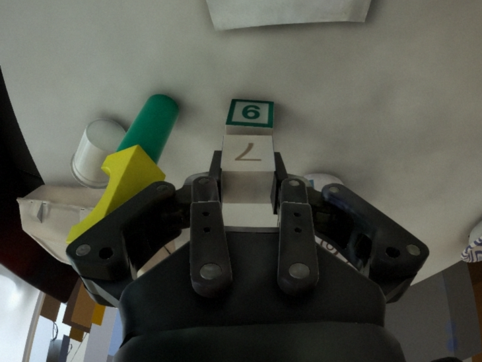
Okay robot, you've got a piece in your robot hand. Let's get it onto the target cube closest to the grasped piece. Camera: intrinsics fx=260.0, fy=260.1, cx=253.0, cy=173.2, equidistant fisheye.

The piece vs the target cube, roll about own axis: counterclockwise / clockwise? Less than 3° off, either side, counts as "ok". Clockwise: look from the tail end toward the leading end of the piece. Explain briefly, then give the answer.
Across its leading end, its midline runs from (224, 152) to (270, 152)
Matched to the target cube, that would run from (224, 152) to (270, 152)
So it's rolled about 0°
Final answer: ok
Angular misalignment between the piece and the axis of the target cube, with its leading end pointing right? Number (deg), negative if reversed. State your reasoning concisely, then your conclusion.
Leading end at (247, 152)
30 mm back along its center line: (247, 188)
If it were straight, that would be at (242, 189)
The difference has a component of 4.7 px right
At about 1.75 px/mm, that's 4.7 / 1.75 = 2.7 mm
Its tail end leans asin(2.7 / 30) = 5° that way, so its leading end points left
Final answer: -5
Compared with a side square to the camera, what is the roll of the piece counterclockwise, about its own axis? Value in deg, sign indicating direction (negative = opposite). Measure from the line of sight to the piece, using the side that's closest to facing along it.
-1
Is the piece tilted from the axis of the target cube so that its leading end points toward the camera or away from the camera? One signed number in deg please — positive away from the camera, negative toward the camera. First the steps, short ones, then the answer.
If it were straight, the piece would be seen about 45° from end-on
It's seen about 43° from end-on
Its tail end leans 45 - 43 = 2° toward the camera, so its leading end points away from the camera
Final answer: 2
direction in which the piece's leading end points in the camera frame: [-0.02, -0.74, 0.67]
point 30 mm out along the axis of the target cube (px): (244, 179)
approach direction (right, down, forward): [0.08, -0.76, 0.65]
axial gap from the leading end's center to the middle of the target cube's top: 5.7 mm
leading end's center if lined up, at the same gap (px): (247, 149)
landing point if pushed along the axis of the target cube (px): (248, 146)
